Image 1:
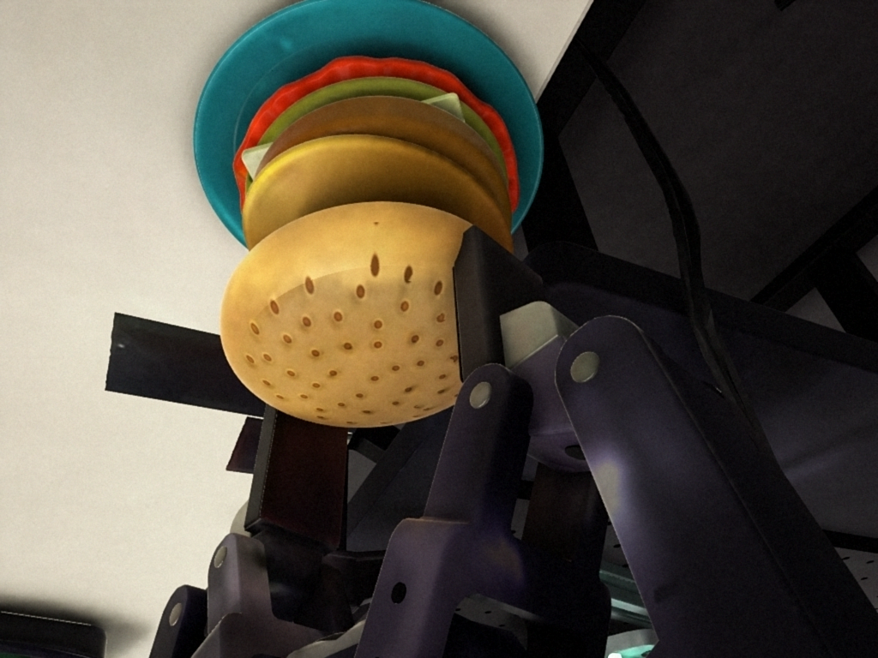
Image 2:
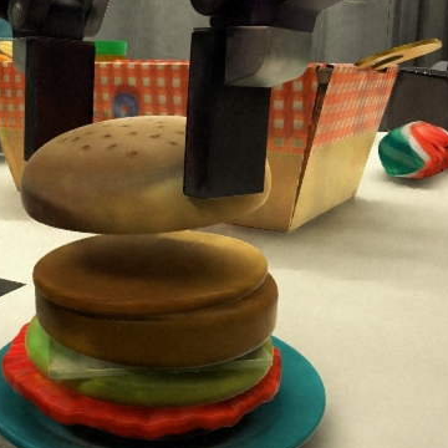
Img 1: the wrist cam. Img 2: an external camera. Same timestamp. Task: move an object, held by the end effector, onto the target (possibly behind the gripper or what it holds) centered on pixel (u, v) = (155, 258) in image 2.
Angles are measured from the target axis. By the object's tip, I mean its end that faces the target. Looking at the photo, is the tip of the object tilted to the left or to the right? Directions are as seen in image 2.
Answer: To the right.

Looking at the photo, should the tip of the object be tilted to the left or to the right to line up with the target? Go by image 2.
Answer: To the left.

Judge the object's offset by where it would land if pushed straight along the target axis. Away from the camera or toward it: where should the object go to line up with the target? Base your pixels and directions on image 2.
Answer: Toward it

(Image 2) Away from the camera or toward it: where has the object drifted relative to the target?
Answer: Away from it

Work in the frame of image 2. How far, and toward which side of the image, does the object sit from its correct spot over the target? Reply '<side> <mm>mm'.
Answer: left 2.9mm

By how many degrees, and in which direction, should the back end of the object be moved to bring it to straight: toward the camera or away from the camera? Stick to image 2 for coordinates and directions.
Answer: 4°, away from the camera

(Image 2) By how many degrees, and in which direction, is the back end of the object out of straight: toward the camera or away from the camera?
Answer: 4°, toward the camera
